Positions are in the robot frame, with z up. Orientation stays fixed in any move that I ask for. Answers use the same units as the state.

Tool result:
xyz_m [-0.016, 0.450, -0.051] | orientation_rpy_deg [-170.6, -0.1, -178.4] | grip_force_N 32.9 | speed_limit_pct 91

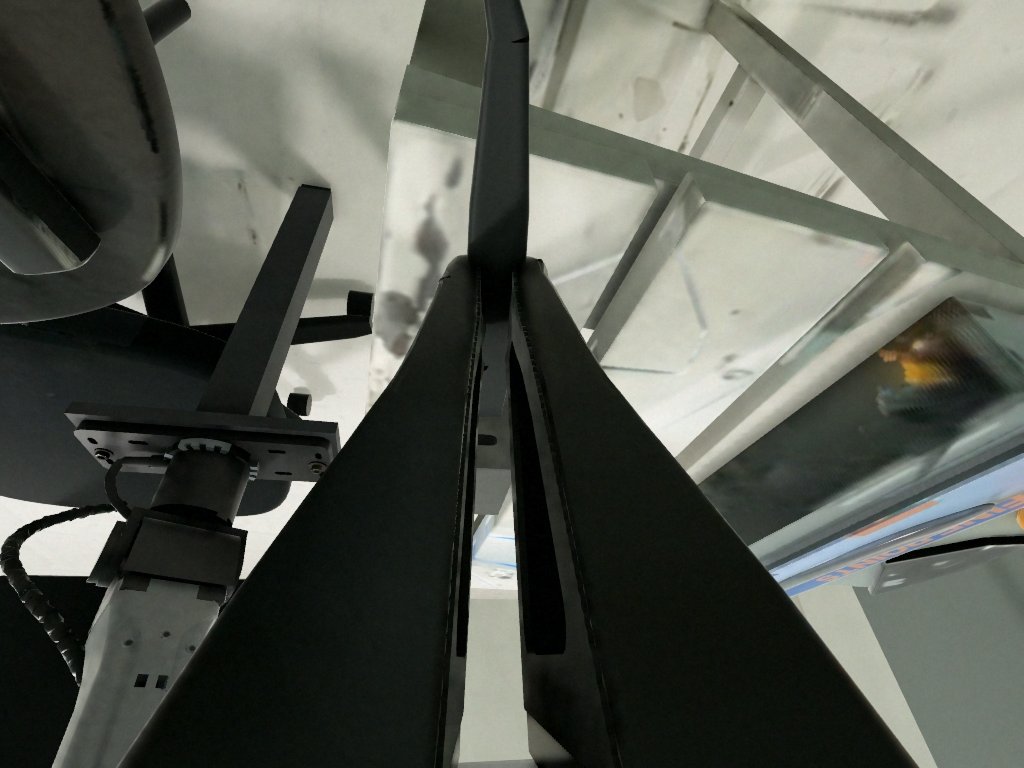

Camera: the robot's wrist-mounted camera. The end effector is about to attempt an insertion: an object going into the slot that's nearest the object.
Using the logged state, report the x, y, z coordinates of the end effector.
[-0.016, 0.450, -0.051]
